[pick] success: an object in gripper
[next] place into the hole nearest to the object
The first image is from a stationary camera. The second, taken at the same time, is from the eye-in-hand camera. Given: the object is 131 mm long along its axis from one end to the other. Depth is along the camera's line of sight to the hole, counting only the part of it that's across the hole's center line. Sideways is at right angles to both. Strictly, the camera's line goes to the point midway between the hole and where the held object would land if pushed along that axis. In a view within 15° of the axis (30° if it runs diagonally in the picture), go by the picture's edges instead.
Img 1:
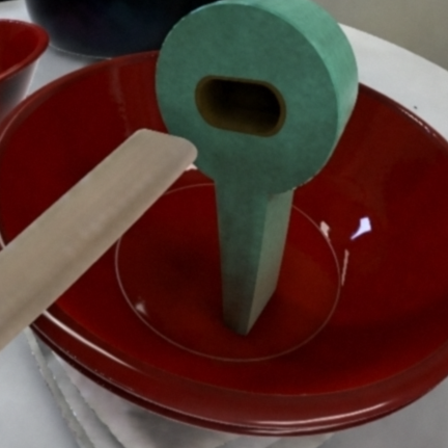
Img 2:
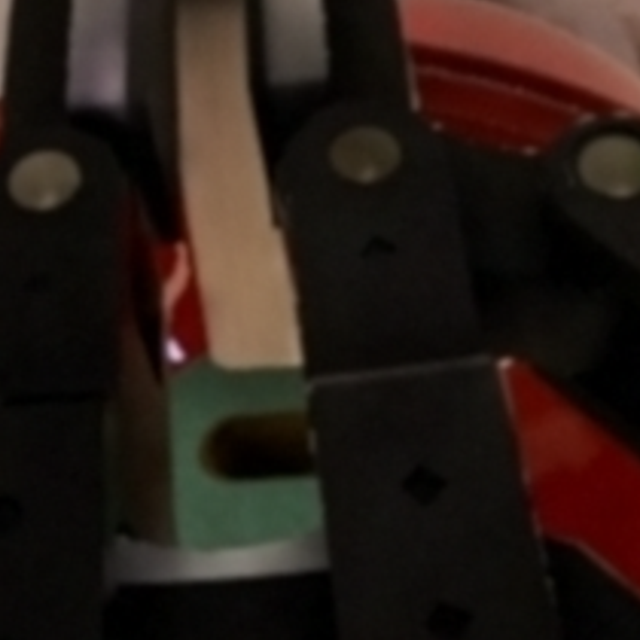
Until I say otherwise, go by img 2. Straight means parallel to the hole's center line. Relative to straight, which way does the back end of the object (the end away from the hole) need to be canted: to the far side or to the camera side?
Camera side
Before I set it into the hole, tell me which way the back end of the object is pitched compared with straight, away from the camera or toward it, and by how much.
Away from the camera by 8°
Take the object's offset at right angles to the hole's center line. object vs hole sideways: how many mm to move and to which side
2.4 mm, left
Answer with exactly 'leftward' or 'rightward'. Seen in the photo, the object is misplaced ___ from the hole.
rightward
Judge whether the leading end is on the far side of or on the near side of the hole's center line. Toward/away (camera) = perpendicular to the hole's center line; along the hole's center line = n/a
Near side
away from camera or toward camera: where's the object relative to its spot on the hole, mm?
toward camera, 2.0 mm
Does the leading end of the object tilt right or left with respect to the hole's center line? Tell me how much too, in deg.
Left, 6 deg
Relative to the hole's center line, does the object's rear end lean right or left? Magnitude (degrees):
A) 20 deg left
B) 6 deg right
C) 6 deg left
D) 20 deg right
B
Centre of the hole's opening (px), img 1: (238, 105)
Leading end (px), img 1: (168, 141)
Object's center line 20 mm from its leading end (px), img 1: (85, 218)
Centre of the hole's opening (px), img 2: (272, 445)
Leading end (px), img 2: (263, 359)
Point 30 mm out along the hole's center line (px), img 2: (229, 313)
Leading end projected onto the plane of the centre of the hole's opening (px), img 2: (292, 451)
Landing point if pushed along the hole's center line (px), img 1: (225, 98)
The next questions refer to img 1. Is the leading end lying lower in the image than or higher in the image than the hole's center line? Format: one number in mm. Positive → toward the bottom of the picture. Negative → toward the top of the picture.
-2.8
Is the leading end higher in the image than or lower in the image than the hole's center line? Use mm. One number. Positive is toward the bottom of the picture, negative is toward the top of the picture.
-2.8
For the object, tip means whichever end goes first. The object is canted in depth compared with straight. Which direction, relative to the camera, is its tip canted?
Toward the camera
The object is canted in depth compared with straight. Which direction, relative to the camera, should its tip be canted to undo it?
Away from the camera
